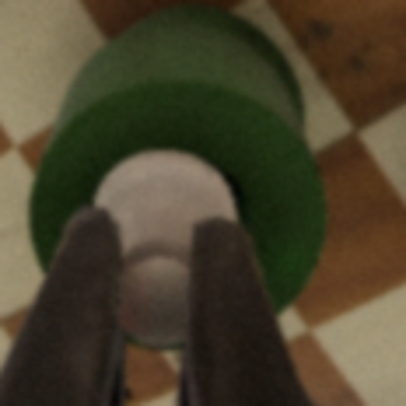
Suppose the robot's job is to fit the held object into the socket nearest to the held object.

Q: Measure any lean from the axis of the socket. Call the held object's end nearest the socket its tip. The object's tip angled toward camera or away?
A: toward
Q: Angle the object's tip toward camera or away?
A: away
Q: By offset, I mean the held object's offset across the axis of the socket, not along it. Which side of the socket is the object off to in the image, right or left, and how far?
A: Left, 2 mm
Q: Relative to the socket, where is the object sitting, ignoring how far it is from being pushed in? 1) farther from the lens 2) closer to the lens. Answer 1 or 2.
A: 2
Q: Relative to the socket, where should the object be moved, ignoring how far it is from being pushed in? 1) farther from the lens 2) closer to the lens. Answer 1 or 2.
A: 1
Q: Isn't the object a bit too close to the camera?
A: Yes
